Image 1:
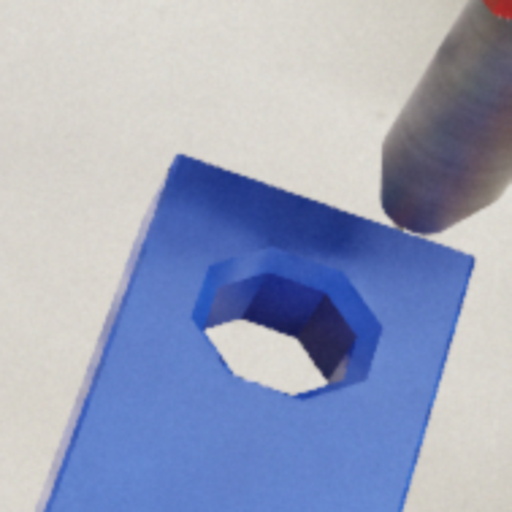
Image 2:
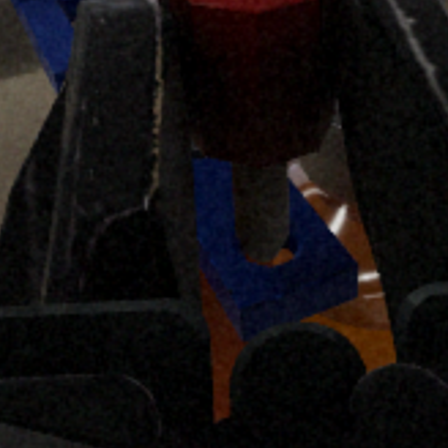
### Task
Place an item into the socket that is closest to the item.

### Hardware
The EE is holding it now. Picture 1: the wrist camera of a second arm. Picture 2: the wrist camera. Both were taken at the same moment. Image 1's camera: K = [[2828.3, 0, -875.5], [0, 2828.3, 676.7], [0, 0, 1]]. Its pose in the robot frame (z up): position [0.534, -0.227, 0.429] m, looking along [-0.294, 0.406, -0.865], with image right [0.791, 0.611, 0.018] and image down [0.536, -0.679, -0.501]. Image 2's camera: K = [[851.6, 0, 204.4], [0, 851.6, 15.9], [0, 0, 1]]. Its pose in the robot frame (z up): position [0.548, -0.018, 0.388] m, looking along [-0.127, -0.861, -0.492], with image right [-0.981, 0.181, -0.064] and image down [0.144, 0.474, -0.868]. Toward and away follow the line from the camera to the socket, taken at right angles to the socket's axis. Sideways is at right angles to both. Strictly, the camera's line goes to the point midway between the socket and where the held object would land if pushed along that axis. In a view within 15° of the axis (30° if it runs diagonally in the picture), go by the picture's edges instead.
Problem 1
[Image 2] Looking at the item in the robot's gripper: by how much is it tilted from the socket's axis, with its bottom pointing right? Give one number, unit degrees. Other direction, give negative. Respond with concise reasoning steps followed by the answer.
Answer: Bottom at (263, 251)
30 mm back along its center line: (255, 62)
If it were straight, that would be at (255, 60)
The difference has a component of 0.7 px right
At about 8.71 px/mm, that's 0.7 / 8.71 = 0.1 mm
Its tail end leans asin(0.1 / 30) = 0° that way
Final answer: 0
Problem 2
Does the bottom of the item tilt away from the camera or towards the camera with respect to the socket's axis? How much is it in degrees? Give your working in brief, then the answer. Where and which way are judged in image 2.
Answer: If it were straight, the item would be seen about 45° from end-on
It's seen about 44° from end-on
Its tail end leans 45 - 44 = 1° towards the camera, so its bottom points away from the camera
Final answer: Away, 1 degree
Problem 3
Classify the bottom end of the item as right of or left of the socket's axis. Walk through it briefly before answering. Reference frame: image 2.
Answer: Bottom at (263, 251), socket at (268, 239)
Gap along the axis ≈ 5.1 mm
Pushed straight in, it lands at (264, 279)
Its miss has a component of 6.0 px left
Scale that way ≈ 7.2 px/mm
Offset = 6.0 / 7.2 = 0.8 mm
Final answer: Left
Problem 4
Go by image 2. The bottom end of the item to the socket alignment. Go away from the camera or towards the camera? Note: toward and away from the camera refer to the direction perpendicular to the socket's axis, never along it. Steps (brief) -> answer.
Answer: Image 2: bottom at (263, 251), socket at (268, 239)
Image 1: bottom at (415, 209), socket at (286, 322)
Let g be the gap along the axis, d the offset away from image 2's camera, and s the offset to the right in image 2
s ≈ -0.8 mm
In image 2 it looks -1.6 mm out along the axis: 0.72 g + 0.7 d = -1.6
In image 1 it looks 8.7 mm out along the axis: 0.68 g - 0.7 d + 0.19 s = 8.7
Solving: g = 5.2 mm, d = -7.6 mm
Final answer: Away
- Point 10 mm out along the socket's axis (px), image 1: (355, 210)
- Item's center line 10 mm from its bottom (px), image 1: (493, 88)
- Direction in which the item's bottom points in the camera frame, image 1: [-0.02, 0.51, 0.86]
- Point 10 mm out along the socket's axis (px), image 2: (266, 185)
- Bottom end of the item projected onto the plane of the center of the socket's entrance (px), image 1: (379, 266)
